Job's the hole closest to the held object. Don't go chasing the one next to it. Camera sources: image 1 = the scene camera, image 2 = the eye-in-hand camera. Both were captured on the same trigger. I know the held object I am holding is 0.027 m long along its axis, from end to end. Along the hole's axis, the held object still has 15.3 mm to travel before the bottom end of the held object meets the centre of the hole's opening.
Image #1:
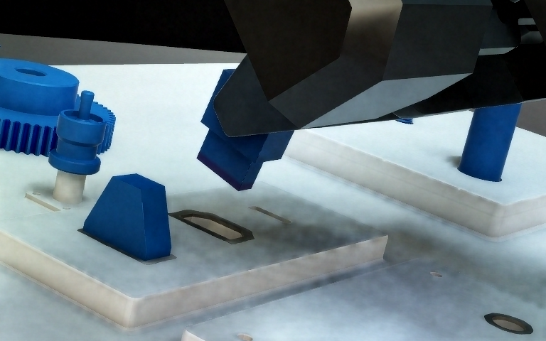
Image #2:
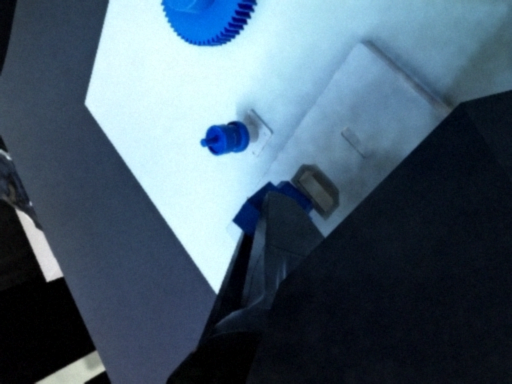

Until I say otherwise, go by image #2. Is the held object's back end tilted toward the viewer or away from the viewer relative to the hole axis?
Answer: Toward

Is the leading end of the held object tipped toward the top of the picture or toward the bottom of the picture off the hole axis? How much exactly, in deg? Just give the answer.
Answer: Up, 14°

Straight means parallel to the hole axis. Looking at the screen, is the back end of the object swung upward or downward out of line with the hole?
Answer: downward
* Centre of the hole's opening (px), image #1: (215, 225)
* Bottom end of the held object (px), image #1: (225, 173)
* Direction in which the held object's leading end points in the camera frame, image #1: [-0.39, 0.83, 0.39]
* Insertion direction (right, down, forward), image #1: [-0.22, 0.94, 0.25]
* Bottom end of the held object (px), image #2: (295, 197)
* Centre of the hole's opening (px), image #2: (316, 189)
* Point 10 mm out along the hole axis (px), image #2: (303, 194)
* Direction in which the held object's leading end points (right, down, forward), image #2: [0.50, -0.42, 0.76]
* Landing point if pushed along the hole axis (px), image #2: (316, 188)
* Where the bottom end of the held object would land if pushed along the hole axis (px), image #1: (214, 225)

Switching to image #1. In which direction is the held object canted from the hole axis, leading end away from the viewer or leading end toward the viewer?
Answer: Away

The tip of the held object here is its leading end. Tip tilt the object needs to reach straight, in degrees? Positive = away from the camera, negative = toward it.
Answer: -9°
